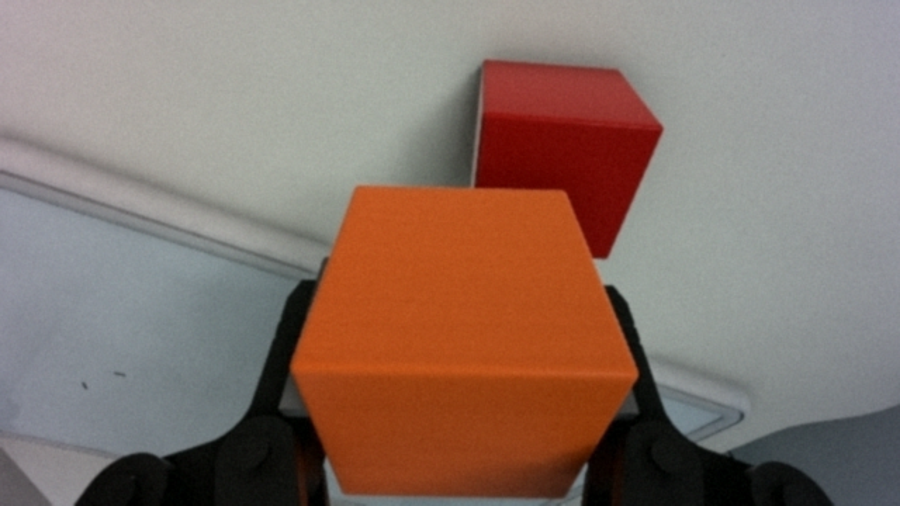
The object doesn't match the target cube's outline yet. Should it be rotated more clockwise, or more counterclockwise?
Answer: It should be rotated more clockwise.
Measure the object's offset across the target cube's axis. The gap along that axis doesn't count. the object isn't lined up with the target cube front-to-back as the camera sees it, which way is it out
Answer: back, away from the camera
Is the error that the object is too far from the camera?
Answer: Yes
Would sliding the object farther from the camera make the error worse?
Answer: Yes
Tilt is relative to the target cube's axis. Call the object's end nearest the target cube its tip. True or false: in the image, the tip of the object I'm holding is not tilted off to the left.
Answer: False
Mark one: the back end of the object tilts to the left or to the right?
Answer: right
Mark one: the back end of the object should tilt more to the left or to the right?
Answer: left
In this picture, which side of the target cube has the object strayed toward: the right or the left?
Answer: It has strayed toward the left.
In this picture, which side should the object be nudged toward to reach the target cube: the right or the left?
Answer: It should be nudged toward the right.
